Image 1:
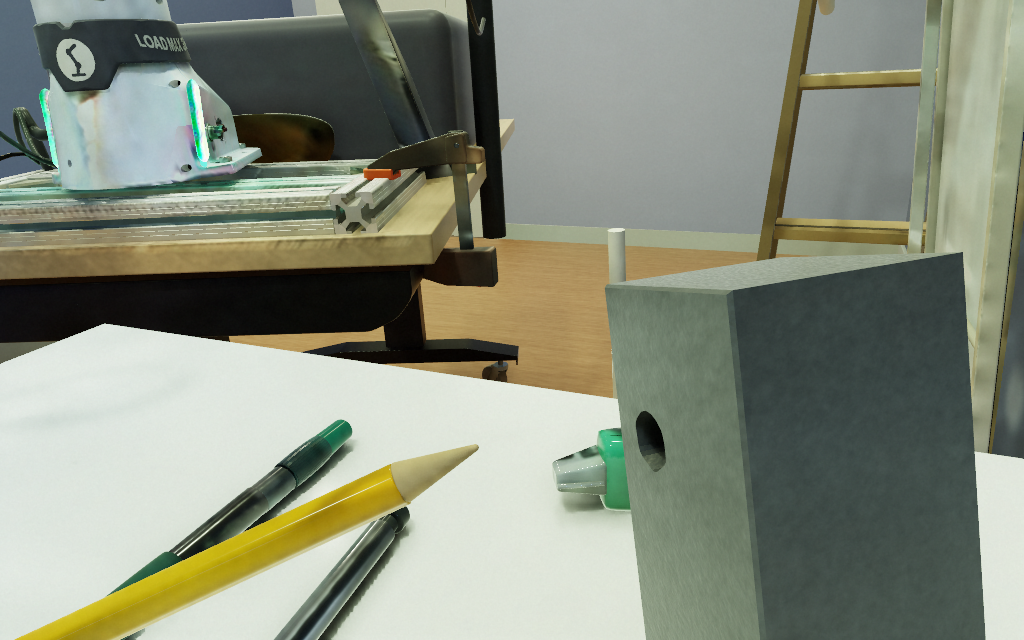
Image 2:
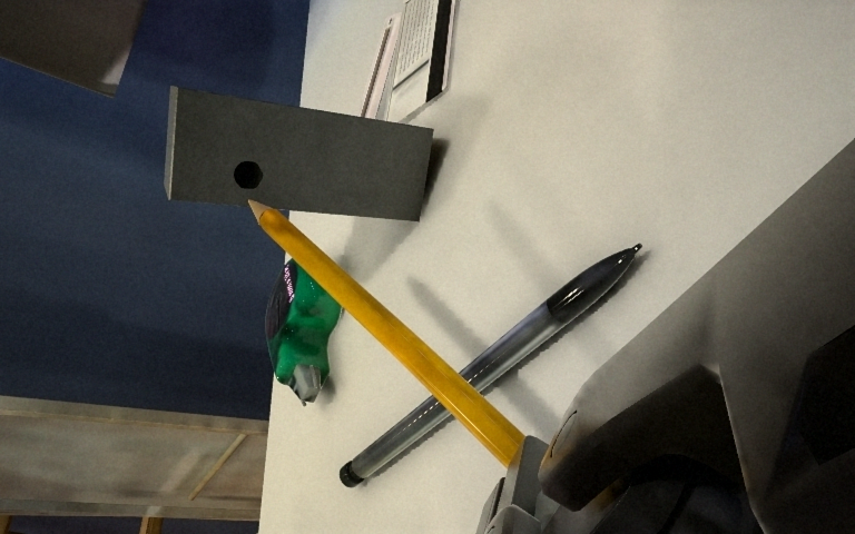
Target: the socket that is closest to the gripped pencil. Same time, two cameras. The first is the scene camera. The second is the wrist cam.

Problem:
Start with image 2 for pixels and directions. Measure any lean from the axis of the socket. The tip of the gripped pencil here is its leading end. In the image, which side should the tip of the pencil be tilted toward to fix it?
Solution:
Right

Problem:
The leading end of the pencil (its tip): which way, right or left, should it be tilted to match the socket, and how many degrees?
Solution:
Right, 15°

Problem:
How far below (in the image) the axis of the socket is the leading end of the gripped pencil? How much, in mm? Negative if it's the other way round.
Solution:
4

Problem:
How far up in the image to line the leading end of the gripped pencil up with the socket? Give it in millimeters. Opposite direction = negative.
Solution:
4

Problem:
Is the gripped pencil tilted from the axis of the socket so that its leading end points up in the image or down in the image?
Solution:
up

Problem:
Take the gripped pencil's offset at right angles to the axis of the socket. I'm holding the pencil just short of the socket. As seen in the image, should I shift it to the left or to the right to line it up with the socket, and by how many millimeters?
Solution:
To the right, 5 mm

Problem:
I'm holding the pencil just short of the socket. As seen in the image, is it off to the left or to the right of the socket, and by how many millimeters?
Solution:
To the left, 5 mm
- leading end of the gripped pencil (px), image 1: (478, 446)
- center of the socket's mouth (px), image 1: (650, 441)
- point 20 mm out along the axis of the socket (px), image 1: (535, 467)
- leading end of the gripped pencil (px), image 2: (249, 200)
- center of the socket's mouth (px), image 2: (248, 175)
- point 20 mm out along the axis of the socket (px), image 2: (258, 183)
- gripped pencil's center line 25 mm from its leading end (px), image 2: (286, 235)
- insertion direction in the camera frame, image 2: [-0.42, -0.26, 0.87]
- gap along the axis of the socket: 28 mm
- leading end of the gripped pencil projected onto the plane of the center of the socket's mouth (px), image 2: (236, 187)
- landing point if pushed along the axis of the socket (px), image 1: (634, 413)

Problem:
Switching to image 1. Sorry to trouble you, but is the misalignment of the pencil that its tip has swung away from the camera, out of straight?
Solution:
No

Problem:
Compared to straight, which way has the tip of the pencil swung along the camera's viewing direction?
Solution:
Toward the camera
